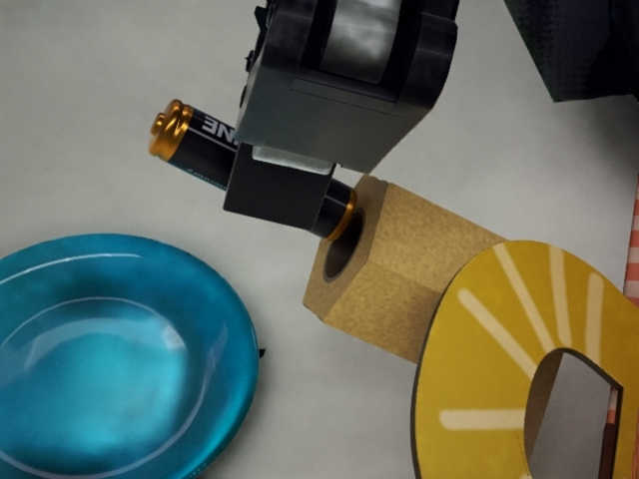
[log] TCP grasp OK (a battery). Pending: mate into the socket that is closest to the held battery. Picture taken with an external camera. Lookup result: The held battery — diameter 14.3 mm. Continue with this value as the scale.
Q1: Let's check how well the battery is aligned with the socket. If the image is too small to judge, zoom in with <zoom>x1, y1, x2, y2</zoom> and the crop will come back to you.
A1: <zoom>130, 80, 390, 340</zoom>
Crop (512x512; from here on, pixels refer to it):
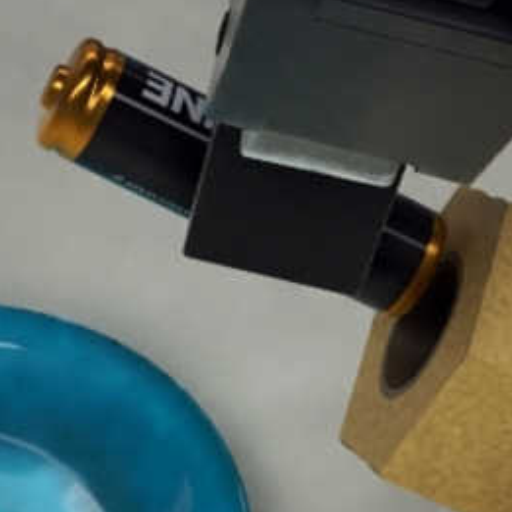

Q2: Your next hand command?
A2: Shift the battery 6.1 mm down in the image and 4.2 mm toward the camera. Then guide it straight in.
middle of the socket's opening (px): (420, 324)
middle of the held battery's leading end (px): (420, 268)
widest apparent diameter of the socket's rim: 142 px
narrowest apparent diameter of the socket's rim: 44 px
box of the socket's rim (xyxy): [384, 260, 457, 389]
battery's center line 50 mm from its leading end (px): (49, 84)
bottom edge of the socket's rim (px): (389, 390)
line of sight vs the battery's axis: 73°
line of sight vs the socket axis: 72°
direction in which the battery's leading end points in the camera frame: [0.86, 0.42, 0.28]
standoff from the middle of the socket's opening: 1.7 mm
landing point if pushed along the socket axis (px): (432, 274)
